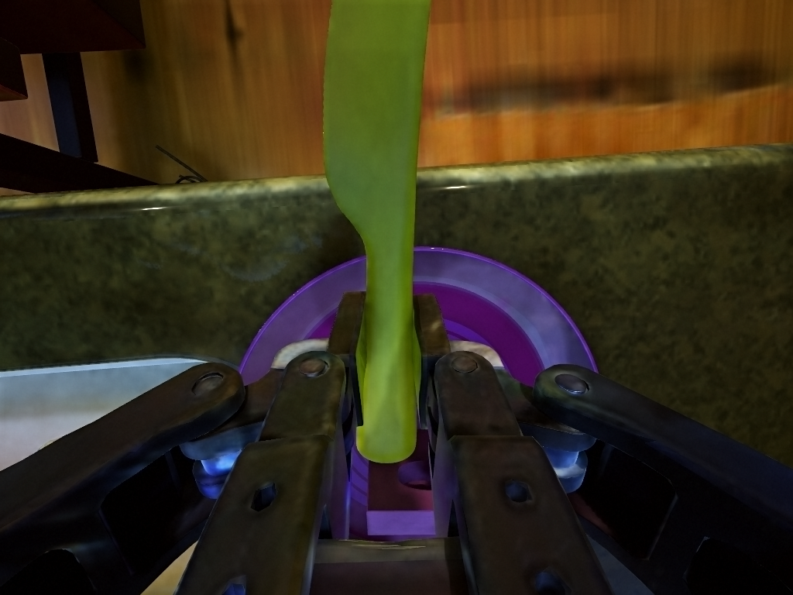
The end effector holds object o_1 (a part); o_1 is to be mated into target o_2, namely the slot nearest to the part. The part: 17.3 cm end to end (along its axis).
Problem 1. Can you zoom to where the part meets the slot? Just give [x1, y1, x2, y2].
[250, 270, 520, 540]
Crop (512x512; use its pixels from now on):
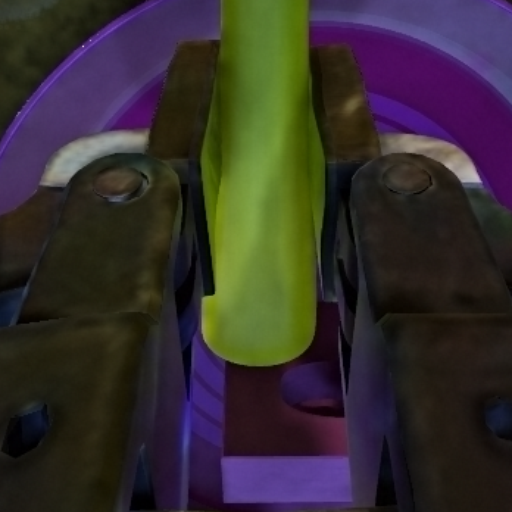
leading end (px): [258, 359]
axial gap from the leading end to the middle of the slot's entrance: 0.43 cm
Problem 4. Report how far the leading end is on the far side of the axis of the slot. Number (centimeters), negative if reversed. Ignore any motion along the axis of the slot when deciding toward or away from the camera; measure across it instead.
0.10
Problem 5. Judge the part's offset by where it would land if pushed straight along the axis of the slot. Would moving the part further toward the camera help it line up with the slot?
Yes
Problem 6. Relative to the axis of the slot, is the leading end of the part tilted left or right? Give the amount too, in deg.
right, 2 deg
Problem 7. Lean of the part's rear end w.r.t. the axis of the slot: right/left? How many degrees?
left, 2 deg
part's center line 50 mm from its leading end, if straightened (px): [263, 217]
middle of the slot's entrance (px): [339, 388]
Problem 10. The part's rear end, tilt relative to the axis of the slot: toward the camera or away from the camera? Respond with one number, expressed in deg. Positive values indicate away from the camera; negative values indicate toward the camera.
10
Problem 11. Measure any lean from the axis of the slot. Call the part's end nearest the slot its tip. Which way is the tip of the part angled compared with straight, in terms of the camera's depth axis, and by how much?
Toward the camera, 10°
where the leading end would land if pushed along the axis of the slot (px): [258, 368]
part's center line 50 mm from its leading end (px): [262, 176]
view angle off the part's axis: 35 deg
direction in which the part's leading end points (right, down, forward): [-0.03, 0.88, 0.48]
